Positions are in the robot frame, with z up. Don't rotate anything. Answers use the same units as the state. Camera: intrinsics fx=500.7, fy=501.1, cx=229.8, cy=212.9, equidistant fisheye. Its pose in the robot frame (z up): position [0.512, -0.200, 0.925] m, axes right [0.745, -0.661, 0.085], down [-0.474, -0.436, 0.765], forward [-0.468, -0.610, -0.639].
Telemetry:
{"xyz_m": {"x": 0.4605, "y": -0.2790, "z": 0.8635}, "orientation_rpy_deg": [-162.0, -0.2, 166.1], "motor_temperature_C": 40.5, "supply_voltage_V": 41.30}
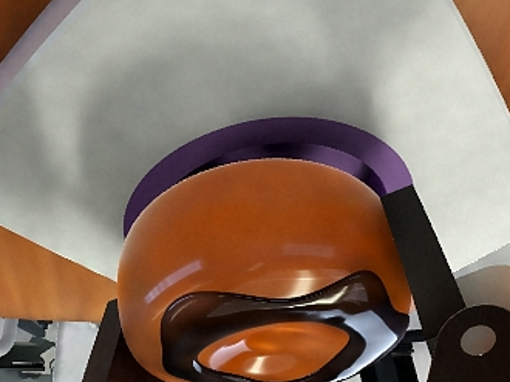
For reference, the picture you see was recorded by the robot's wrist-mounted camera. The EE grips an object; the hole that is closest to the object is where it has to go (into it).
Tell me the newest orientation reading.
[-162.0, -0.2, 166.1]
